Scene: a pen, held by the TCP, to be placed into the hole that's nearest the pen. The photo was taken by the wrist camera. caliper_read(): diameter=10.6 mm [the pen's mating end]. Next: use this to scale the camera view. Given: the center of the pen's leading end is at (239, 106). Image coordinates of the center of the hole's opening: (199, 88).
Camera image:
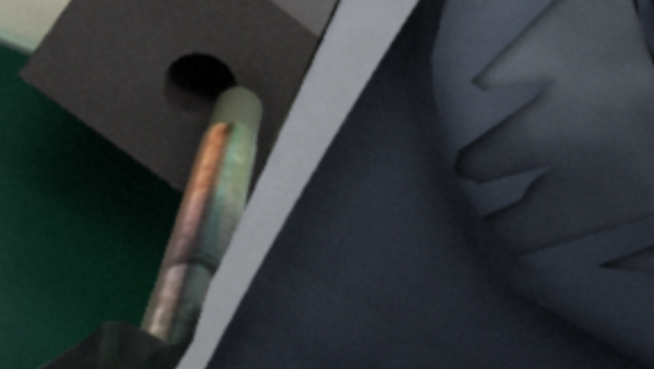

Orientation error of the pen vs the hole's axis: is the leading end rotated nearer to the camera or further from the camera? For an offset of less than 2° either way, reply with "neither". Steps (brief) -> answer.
Leading end at (239, 106)
50 mm back along its center line: (204, 239)
If it were straight, that would be at (204, 231)
The difference has a component of 7.0 px further from the camera
At about 5.26 px/mm, that's 7.0 / 5.26 = 1.3 mm
Its tail end leans asin(1.3 / 50) = 1° that way, so its leading end points nearer to the camera
Answer: neither

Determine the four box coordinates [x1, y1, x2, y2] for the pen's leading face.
[215, 84, 263, 127]

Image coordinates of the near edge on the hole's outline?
(210, 54)

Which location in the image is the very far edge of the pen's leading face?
(232, 126)

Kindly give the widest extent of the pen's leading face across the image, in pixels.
48 px

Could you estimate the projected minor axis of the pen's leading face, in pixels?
43 px

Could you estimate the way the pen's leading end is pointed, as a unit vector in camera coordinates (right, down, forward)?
[0.14, -0.49, 0.86]

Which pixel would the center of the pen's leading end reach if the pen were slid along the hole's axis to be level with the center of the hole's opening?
(241, 98)
